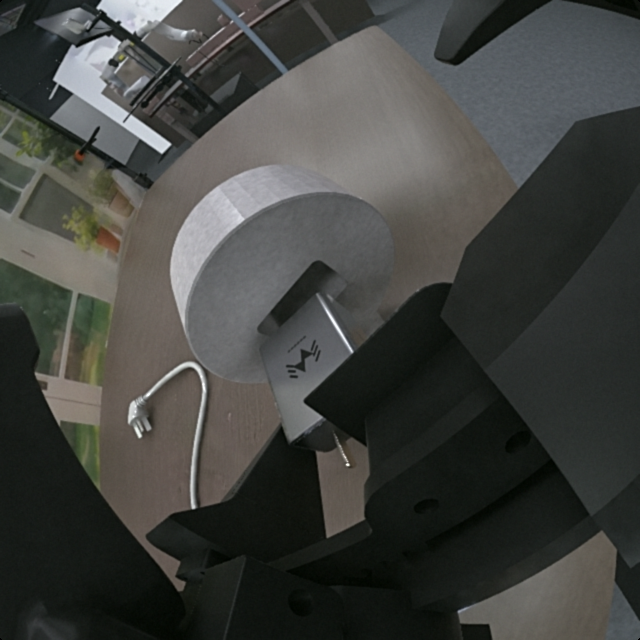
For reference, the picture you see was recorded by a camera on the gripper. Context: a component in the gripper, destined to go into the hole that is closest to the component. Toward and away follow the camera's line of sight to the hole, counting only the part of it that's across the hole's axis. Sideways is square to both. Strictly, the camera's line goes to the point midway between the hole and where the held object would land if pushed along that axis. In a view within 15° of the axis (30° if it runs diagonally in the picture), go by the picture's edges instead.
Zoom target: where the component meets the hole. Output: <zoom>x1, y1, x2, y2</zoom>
<zoom>120, 190, 480, 550</zoom>
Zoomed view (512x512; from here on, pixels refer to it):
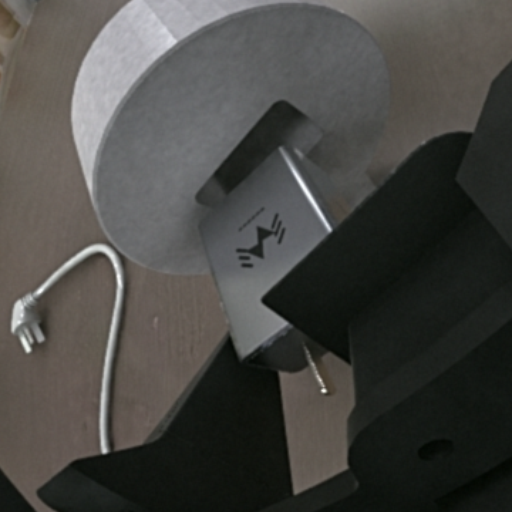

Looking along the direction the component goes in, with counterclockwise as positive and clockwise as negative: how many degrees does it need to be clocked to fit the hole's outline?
3°

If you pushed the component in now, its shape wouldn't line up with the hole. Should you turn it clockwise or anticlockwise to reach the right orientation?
Turn it anticlockwise.

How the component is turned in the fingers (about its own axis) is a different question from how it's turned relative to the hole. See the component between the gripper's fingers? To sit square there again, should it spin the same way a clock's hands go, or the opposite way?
It should spin the opposite way to a clock's hands, by 6°.

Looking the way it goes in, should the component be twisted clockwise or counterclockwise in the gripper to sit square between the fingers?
It should be twisted counterclockwise in the gripper.

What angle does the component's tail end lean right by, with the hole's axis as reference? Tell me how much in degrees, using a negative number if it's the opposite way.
-7

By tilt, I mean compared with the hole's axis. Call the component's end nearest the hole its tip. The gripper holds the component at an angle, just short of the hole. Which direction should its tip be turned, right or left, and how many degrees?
Left, 7 degrees

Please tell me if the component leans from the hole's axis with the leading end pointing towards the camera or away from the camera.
Away

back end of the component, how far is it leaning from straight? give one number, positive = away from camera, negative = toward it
-9°

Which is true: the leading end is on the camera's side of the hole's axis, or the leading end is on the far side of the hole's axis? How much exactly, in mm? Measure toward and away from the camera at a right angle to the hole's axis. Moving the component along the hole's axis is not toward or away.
Far side, 6.6 mm

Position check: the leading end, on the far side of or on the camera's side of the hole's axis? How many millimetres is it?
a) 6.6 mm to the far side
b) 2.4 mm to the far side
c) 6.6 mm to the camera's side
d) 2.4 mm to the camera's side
a

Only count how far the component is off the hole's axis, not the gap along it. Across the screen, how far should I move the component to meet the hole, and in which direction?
6.7 mm to the right

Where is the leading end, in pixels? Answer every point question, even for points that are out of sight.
[264, 201]

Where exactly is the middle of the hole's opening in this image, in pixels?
[261, 164]

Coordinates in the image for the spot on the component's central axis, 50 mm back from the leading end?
[322, 325]

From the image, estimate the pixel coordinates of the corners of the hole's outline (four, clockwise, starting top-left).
[280, 95], [327, 131], [246, 220], [190, 200]

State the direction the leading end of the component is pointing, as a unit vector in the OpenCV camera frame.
[-0.34, -0.63, 0.70]

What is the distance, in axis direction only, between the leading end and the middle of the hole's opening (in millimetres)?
8.3 mm

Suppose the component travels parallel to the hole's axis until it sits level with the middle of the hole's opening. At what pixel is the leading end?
[252, 186]

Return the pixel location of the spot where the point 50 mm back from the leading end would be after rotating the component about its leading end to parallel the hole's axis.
[349, 320]

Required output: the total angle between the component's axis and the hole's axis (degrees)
11°
